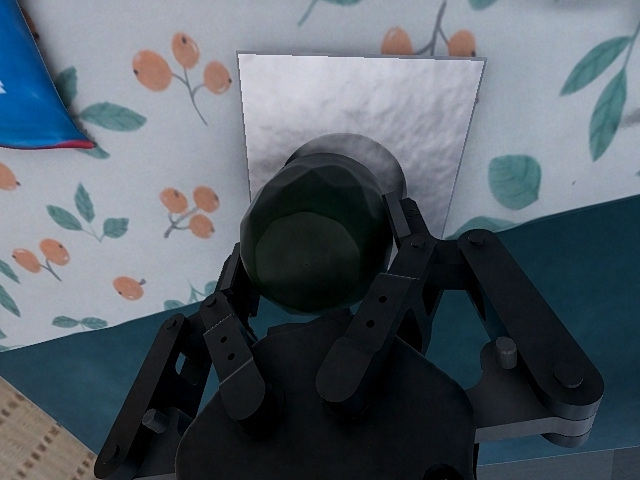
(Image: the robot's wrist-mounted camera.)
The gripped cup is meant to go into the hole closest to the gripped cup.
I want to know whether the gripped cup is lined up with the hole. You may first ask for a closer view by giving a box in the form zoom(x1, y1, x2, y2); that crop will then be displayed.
zoom(180, 90, 470, 380)
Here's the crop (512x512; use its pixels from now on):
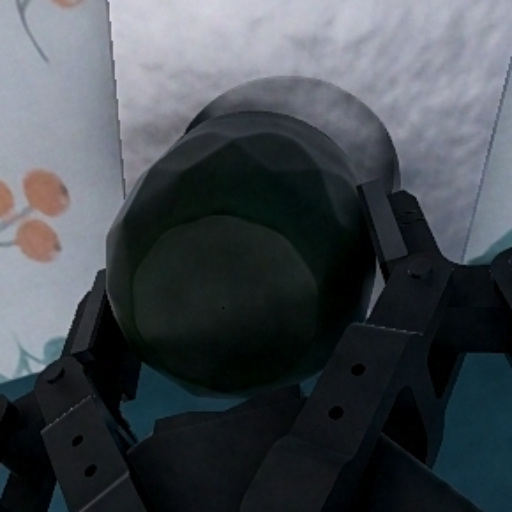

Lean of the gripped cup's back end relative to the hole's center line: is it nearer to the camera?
yes

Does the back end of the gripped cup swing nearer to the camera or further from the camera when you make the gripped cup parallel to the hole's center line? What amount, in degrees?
further, 9.8°

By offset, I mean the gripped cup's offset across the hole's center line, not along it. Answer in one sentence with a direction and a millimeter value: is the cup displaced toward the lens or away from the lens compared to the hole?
It is displaced 8.7 mm away from the lens.

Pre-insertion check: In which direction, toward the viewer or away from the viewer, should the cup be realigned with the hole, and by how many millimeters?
Toward the viewer, 8.7 mm

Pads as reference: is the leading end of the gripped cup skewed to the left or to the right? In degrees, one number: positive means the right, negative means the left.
-0.1

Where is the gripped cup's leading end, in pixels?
[254, 227]

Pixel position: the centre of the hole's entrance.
[284, 193]

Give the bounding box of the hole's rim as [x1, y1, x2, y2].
[171, 76, 400, 289]

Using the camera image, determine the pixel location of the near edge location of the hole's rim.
[288, 74]

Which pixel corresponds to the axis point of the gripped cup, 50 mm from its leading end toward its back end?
[234, 278]

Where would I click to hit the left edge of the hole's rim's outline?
[170, 191]

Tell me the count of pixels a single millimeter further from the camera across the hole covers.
2.6

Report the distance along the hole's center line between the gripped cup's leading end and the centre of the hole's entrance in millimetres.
9.5 mm

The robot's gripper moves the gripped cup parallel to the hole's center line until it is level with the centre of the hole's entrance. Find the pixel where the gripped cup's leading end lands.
[255, 215]

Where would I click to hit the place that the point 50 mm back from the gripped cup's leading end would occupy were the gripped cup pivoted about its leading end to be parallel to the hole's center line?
[248, 308]
